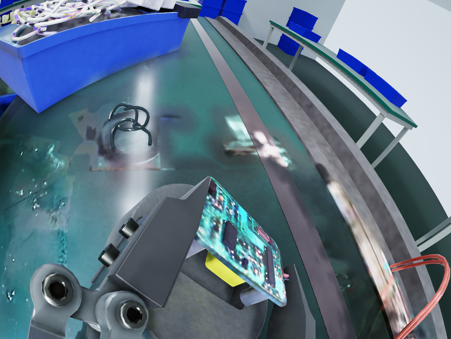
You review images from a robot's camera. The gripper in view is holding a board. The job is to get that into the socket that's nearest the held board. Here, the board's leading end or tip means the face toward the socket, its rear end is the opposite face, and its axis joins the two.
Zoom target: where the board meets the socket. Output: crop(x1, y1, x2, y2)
crop(90, 129, 300, 339)
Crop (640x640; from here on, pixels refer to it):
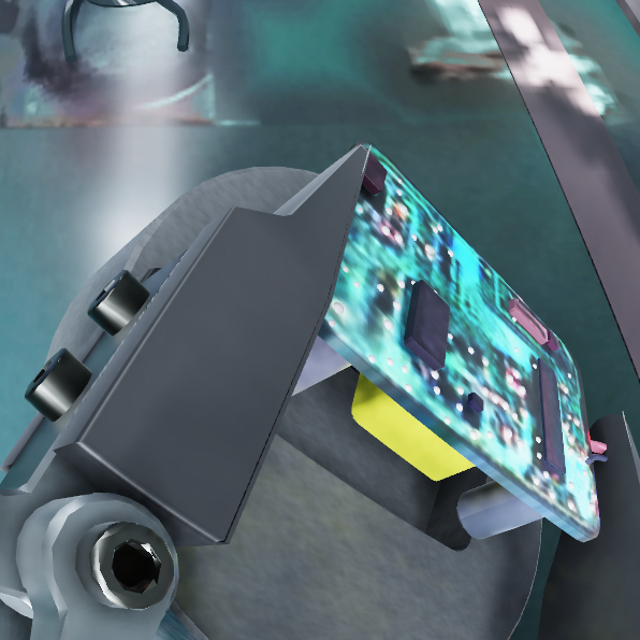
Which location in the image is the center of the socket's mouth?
(381, 422)
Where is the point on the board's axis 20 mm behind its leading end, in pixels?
(486, 355)
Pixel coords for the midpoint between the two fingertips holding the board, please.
(499, 294)
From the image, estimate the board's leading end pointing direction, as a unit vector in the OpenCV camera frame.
[-0.76, 0.56, 0.33]
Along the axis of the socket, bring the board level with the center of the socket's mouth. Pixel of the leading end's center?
(352, 418)
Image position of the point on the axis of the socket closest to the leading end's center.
(414, 410)
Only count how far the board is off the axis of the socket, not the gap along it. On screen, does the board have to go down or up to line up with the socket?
Down
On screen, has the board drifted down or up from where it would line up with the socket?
Up
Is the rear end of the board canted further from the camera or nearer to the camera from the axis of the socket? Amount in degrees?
Further, 5 deg
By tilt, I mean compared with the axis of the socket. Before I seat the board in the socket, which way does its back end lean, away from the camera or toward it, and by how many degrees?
Away from the camera, by 5 degrees.
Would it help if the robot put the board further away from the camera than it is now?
Yes
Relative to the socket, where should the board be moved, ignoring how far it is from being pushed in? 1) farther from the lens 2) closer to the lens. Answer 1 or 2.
1
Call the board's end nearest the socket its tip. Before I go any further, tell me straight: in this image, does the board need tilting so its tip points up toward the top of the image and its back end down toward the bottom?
Yes
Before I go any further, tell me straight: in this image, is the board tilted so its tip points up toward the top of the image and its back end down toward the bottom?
No
